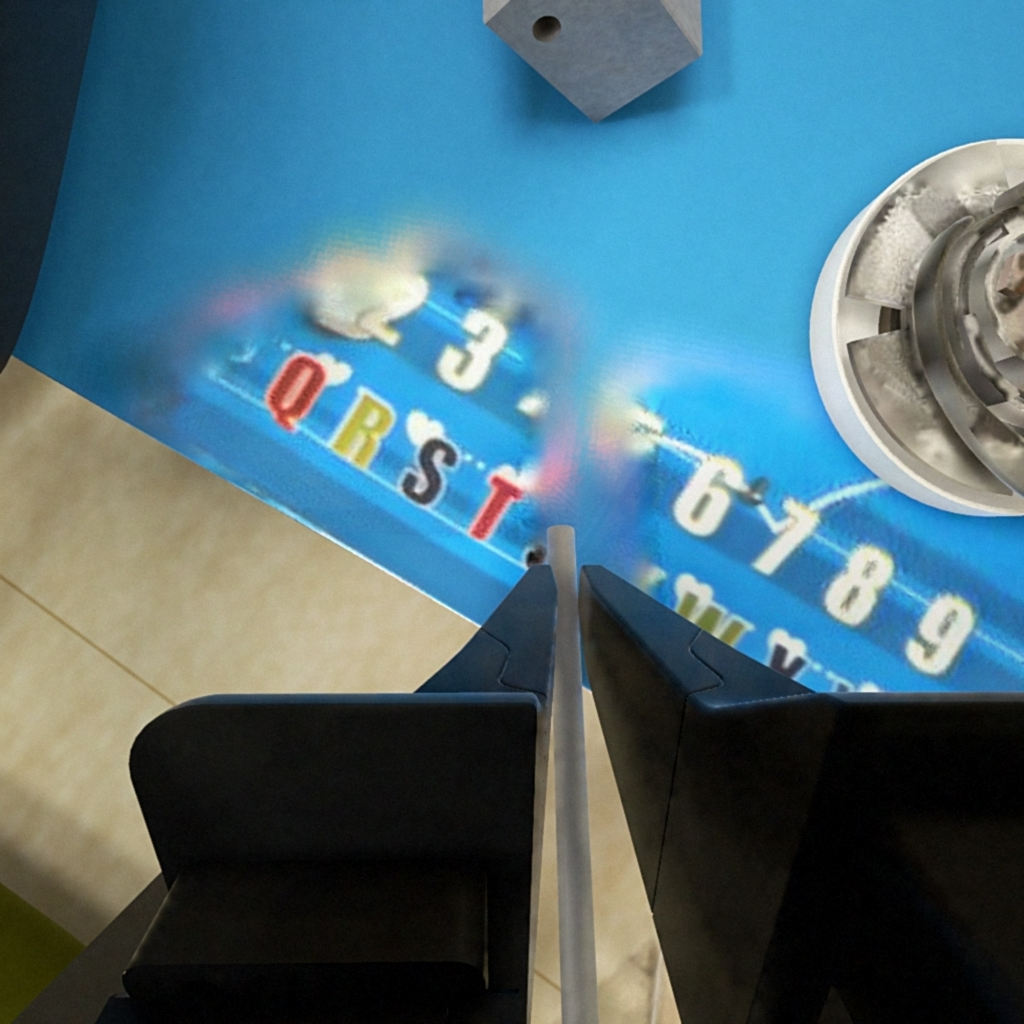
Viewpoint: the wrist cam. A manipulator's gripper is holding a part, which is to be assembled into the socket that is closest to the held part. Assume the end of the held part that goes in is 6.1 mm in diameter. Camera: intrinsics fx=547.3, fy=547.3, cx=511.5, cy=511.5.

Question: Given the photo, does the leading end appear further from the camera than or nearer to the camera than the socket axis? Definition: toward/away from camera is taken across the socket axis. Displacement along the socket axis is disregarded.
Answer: Nearer

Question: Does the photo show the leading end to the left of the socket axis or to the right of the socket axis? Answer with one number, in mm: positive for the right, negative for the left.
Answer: 0.0

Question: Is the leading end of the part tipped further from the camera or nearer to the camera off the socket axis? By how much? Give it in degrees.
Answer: 21° further

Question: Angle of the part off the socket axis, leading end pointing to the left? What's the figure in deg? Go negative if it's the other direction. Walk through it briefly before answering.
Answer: Leading end at (560, 528)
50 mm back along its center line: (571, 780)
If it were straight, that would be at (566, 758)
The difference has a component of 3.9 px to the right
At about 4.98 px/mm, that's 3.9 / 4.98 = 0.8 mm
Its rear end leans asin(0.8 / 50) = 1° that way, so its leading end points to the left
=> 1
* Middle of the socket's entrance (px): (546, 29)
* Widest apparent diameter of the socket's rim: 30 px
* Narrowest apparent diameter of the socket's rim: 26 px
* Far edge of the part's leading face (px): (560, 533)
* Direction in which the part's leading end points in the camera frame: [-0.01, -0.92, 0.39]
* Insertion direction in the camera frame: [-0.03, -1.00, 0.03]
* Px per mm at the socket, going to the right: 4.1
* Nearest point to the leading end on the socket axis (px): (560, 528)
